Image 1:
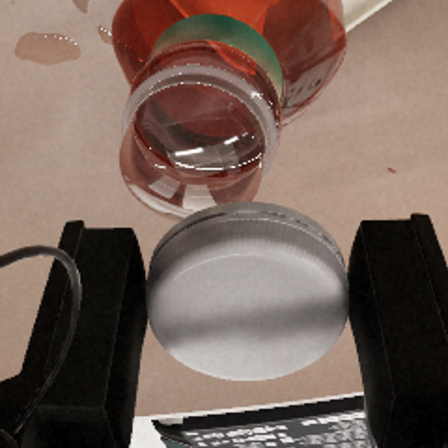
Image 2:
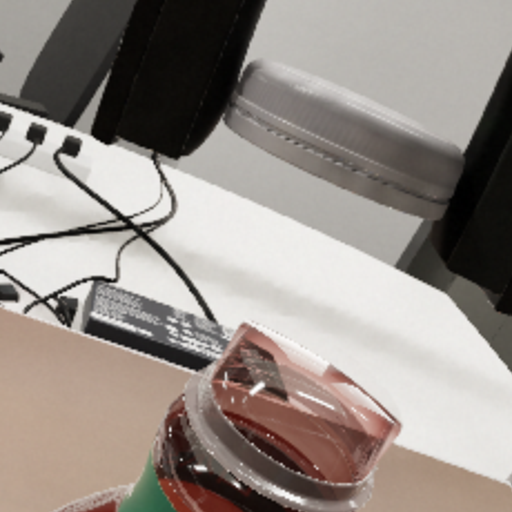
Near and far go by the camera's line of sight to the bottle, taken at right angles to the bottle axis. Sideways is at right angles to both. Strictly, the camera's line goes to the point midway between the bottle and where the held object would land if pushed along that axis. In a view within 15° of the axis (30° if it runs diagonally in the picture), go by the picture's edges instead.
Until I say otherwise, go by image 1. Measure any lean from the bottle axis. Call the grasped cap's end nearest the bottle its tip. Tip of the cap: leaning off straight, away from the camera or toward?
Away
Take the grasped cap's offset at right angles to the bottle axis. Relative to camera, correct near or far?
Near
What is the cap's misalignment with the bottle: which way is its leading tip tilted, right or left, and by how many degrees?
Left, 5.1 degrees
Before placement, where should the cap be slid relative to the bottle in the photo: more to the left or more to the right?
It should be slid more to the left.
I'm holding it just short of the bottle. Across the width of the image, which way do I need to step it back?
To the left.
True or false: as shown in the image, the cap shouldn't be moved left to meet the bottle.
False
